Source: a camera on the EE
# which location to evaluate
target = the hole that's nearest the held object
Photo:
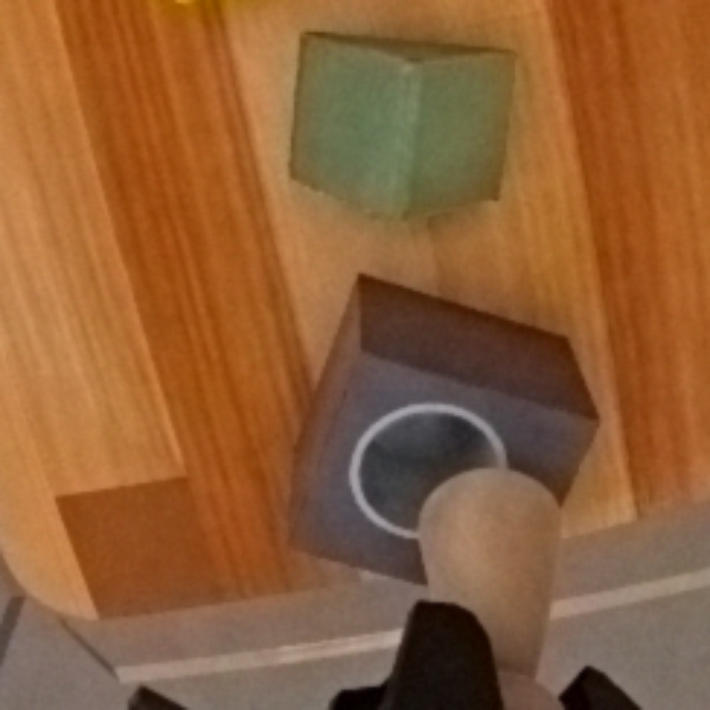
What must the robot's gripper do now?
Tilt the held object's tail end 5° right and 3° closer to the camera, pivoting on its leading end. Shift the held object 8.8 mm left and 1.6 mm closer to the camera. Then push it straight in.
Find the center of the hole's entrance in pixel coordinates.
[429, 473]
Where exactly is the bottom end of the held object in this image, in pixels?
[490, 527]
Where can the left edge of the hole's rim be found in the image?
[359, 483]
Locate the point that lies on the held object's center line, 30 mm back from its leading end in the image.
[494, 646]
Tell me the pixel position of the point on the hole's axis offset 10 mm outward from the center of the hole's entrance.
[432, 502]
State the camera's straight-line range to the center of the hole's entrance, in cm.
22.5 cm
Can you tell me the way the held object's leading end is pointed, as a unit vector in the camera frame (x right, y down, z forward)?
[0.04, -0.30, 0.95]
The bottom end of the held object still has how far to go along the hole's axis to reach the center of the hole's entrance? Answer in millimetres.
18.2 mm
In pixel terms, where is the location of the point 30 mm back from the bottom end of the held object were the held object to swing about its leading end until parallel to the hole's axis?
[511, 635]
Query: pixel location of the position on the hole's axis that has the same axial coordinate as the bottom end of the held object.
[435, 527]
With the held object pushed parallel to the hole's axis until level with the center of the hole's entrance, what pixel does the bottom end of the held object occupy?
[479, 473]
